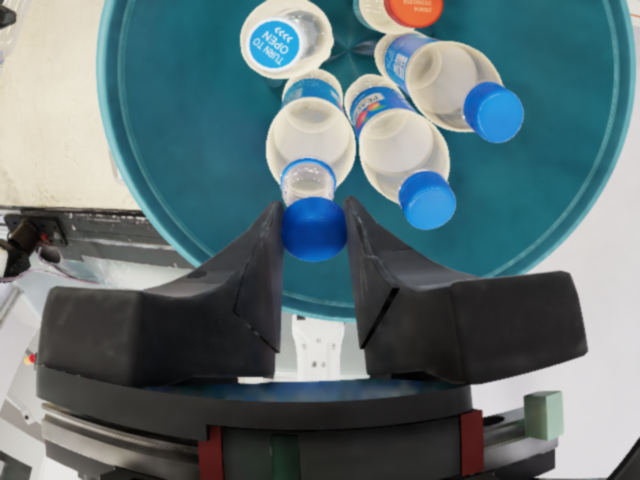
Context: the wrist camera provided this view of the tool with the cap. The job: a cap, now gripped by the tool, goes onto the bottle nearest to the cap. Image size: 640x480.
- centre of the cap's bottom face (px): (314, 222)
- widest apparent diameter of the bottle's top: 48 px
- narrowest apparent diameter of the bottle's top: 40 px
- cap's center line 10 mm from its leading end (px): (314, 237)
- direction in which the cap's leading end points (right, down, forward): [-0.04, -0.70, 0.71]
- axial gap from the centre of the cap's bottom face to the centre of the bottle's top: 18.0 mm
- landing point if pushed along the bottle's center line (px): (314, 201)
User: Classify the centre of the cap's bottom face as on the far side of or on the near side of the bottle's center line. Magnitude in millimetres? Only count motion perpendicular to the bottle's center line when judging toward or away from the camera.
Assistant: 2.4 mm to the far side
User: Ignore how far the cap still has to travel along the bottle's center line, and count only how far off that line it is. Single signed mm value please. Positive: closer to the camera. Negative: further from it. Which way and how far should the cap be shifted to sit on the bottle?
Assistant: 2.4
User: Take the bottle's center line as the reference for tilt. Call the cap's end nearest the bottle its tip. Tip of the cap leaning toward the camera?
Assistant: Yes
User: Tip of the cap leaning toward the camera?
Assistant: Yes
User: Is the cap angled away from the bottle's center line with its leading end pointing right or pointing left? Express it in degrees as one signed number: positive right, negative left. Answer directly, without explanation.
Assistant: -2
